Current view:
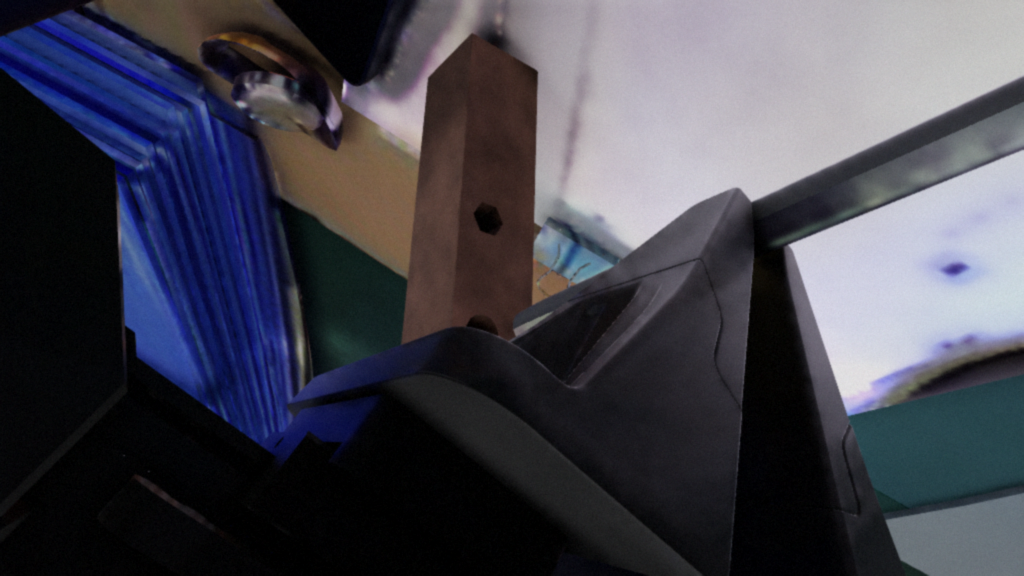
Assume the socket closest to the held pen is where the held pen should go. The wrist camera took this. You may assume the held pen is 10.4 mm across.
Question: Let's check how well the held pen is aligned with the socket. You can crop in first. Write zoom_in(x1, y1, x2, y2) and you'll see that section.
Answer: zoom_in(440, 280, 570, 410)
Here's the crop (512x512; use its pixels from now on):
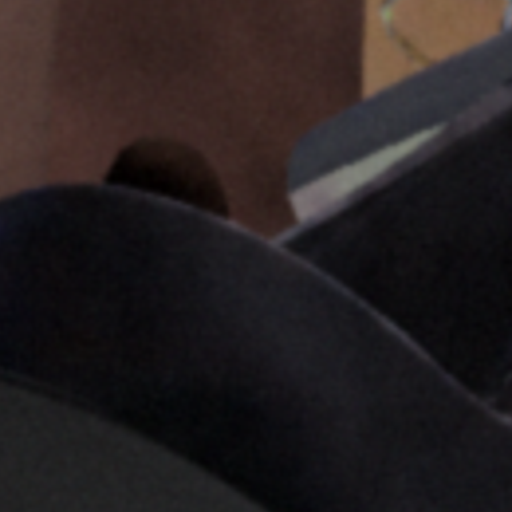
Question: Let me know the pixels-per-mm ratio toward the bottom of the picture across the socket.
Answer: 13.5
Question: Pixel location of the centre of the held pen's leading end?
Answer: (333, 195)
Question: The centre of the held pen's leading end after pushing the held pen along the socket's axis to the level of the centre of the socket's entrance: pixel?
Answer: (184, 238)
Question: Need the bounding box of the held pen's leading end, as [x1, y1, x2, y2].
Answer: [277, 129, 387, 263]
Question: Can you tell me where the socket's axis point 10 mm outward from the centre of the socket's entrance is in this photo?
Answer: (247, 185)
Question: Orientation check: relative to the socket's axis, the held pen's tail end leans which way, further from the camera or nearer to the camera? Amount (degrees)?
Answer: 1° nearer
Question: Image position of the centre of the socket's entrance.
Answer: (166, 210)
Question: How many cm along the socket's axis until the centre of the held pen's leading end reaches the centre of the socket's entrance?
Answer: 1.76 cm
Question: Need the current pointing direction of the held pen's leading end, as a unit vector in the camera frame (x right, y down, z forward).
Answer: [-0.58, 0.31, 0.75]
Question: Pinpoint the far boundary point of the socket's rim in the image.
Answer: (225, 193)
